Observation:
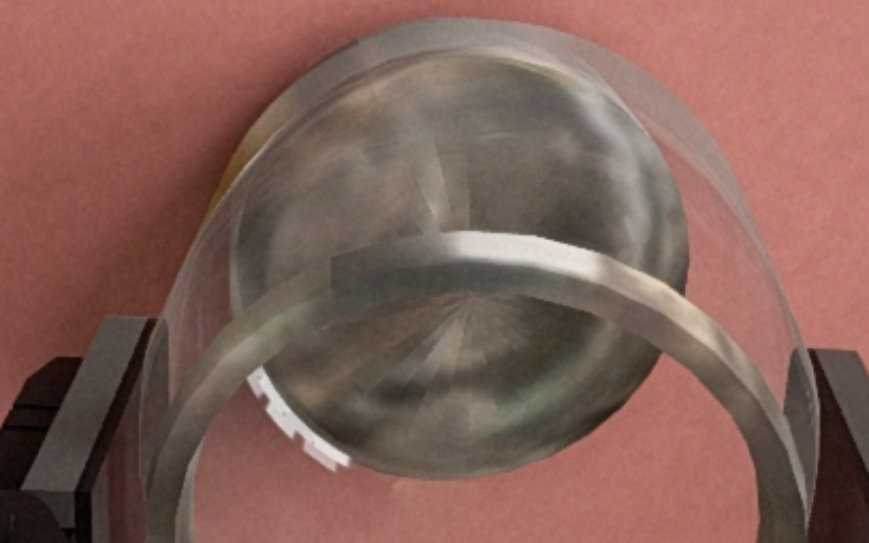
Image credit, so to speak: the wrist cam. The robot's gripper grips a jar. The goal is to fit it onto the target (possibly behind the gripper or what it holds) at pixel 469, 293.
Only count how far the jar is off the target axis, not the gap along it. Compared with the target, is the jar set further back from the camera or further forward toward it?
Further forward
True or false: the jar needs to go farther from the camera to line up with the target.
True
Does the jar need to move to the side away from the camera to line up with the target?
Yes
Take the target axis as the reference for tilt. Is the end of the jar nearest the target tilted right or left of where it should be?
right
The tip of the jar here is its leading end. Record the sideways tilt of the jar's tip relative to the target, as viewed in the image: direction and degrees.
Right, 10°
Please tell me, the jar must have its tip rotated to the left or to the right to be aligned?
To the left.
